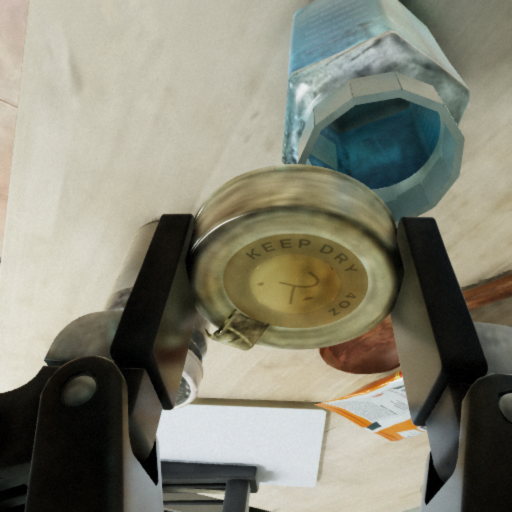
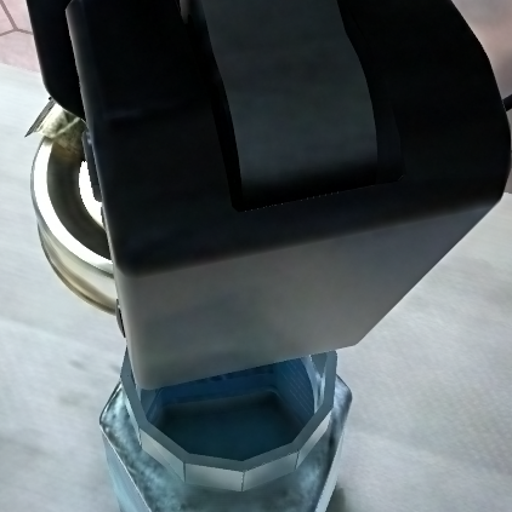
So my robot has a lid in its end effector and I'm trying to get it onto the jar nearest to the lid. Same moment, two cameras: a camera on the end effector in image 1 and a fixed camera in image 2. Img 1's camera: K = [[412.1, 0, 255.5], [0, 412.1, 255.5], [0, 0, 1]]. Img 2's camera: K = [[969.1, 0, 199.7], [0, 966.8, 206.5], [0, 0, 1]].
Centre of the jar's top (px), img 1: (378, 169)
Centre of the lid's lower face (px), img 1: (291, 250)
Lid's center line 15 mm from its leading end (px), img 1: (291, 299)
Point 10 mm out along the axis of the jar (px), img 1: (383, 191)
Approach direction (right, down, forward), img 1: [0.08, -0.69, 0.72]
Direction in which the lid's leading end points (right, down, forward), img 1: [0.07, -0.70, 0.71]
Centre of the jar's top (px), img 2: (229, 365)
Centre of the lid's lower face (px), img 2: (168, 208)
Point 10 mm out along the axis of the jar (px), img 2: (230, 342)
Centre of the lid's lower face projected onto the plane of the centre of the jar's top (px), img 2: (171, 275)
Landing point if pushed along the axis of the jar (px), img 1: (293, 191)
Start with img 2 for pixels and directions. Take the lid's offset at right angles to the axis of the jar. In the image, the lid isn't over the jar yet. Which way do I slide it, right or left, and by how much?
Right, 11.6 mm
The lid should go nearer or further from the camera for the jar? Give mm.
Nearer, 20.6 mm.
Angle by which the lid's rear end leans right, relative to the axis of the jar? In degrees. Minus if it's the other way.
-1
